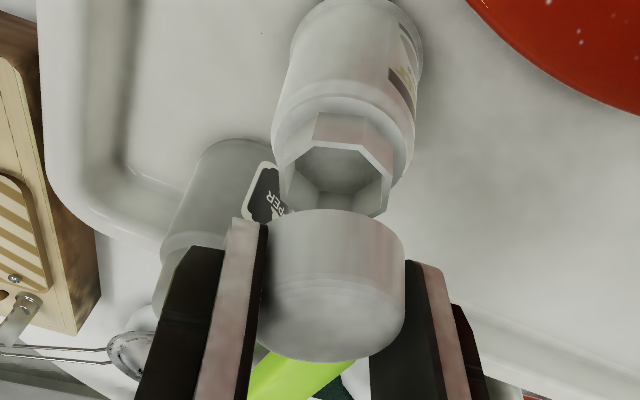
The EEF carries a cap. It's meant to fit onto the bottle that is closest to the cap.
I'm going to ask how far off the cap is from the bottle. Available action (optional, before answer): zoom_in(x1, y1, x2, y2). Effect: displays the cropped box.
zoom_in(160, 50, 460, 350)
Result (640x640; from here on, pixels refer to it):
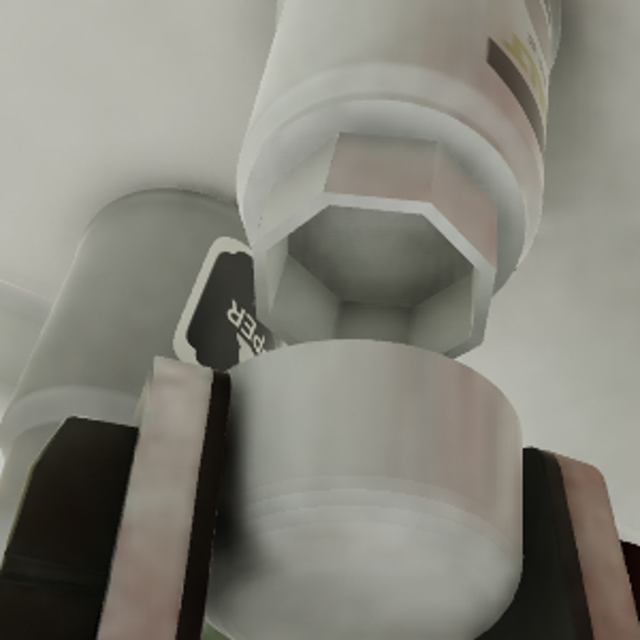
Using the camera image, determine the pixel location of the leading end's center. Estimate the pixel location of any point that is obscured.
(351, 452)
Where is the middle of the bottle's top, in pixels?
(370, 295)
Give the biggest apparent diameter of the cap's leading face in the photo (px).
340 px
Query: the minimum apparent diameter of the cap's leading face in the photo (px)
197 px
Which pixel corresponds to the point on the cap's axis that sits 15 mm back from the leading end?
(350, 602)
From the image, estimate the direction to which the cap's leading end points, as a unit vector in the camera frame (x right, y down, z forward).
[0.01, -0.73, 0.69]
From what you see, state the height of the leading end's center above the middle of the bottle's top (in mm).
15.8 mm
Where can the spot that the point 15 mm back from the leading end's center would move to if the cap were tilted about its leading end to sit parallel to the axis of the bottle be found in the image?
(328, 593)
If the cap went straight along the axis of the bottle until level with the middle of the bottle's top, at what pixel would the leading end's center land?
(369, 338)
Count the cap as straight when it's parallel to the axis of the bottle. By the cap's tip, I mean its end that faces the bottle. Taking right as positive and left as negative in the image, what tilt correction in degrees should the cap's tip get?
8°
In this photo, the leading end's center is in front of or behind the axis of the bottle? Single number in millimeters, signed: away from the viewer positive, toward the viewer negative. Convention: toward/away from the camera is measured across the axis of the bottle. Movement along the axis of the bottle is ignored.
6.2
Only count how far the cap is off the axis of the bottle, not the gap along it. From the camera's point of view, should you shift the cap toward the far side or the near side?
The near side
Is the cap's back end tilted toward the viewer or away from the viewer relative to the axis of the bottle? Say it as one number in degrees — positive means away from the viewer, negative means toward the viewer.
4
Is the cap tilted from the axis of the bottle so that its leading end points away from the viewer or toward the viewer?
toward
